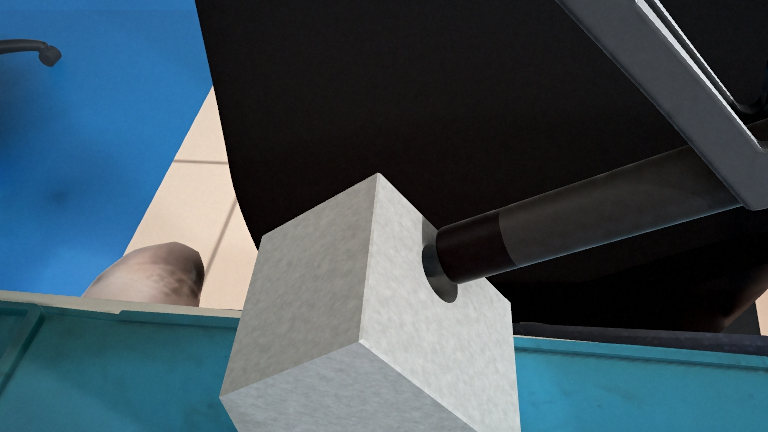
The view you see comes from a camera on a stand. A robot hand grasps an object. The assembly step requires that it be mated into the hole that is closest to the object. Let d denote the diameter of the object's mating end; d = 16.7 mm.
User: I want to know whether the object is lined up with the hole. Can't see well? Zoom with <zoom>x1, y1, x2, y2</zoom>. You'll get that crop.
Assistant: <zoom>370, 130, 670, 430</zoom>
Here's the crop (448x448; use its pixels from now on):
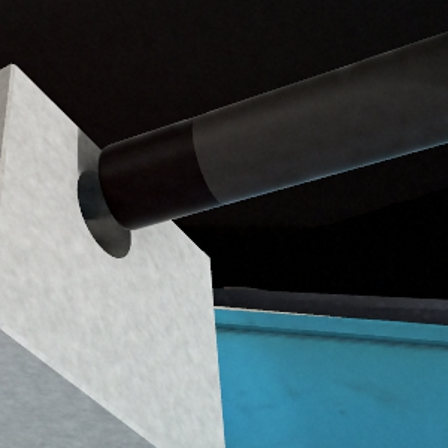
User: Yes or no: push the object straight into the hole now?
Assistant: No. Tilt the object's tail end 6 deg toward the top of the picture and 3 deg nearer to the camera, pivoting on its leading end. Move the object 3.3 mm toward the bottom of the picture and 3.1 mm nearer to the camera. Then slide it straight in.
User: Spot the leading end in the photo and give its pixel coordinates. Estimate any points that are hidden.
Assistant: (116,189)
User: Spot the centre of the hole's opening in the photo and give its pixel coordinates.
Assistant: (104,213)
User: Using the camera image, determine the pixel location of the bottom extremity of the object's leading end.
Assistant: (130,231)
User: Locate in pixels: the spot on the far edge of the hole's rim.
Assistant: (123,205)
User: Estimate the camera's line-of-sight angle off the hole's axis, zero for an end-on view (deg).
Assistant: 64
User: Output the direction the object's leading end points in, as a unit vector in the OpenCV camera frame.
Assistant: [-0.85, 0.30, 0.44]
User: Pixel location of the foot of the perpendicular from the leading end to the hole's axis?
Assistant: (117,208)
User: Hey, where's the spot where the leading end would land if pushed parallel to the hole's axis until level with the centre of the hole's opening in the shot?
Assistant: (104,194)
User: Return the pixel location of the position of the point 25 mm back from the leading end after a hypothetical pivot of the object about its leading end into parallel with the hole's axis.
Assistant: (234,136)
